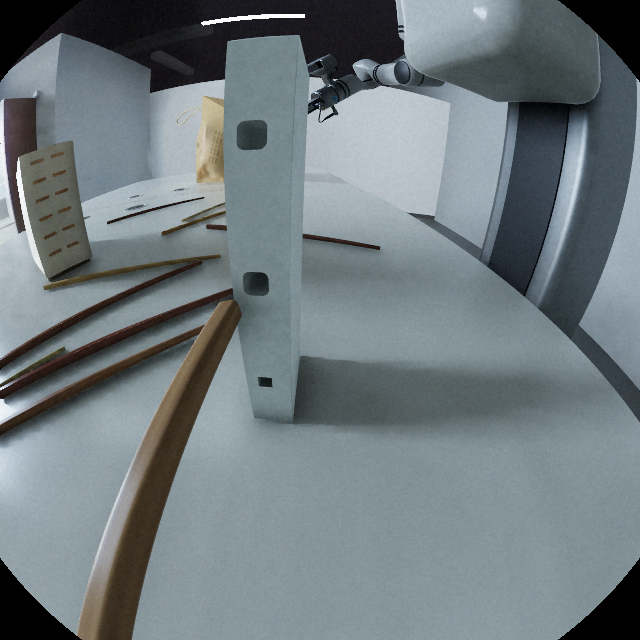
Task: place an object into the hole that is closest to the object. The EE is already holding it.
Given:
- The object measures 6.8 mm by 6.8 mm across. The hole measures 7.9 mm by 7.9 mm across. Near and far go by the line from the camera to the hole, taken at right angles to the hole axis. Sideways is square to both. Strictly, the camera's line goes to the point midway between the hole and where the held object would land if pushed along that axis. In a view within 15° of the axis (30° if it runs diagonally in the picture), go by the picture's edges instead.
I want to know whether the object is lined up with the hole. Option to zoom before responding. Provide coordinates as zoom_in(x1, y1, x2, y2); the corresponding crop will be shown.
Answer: zoom_in(170, 270, 300, 400)
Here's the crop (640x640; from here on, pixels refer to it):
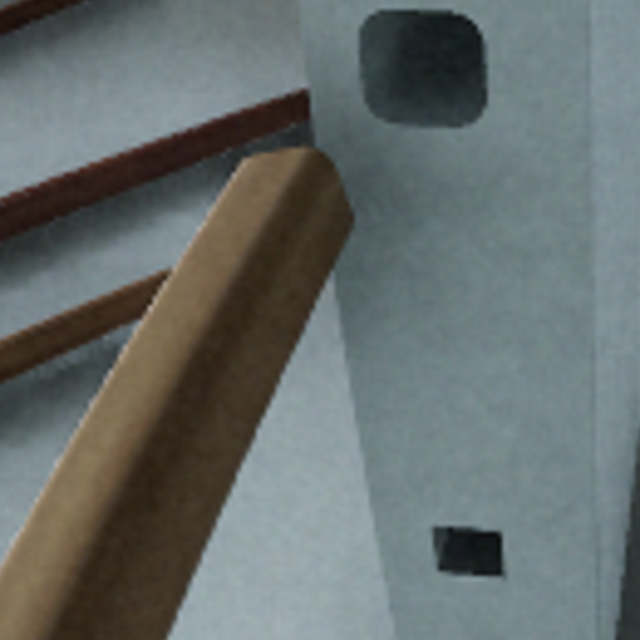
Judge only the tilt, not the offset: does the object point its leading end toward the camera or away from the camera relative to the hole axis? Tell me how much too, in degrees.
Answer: Away, 1 degree
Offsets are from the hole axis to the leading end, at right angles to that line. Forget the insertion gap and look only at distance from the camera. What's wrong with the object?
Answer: Too far from the camera.
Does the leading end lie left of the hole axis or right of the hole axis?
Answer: Left
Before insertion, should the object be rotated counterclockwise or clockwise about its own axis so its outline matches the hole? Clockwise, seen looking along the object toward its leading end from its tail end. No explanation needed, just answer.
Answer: Clockwise
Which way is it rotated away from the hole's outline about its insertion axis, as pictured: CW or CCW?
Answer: CCW
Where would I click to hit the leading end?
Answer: x=299, y=191
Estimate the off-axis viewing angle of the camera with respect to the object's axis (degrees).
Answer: 37 degrees
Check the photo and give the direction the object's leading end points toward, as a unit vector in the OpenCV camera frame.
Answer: [0.03, -0.55, 0.83]
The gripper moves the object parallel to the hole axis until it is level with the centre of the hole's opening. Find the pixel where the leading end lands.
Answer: x=316, y=159
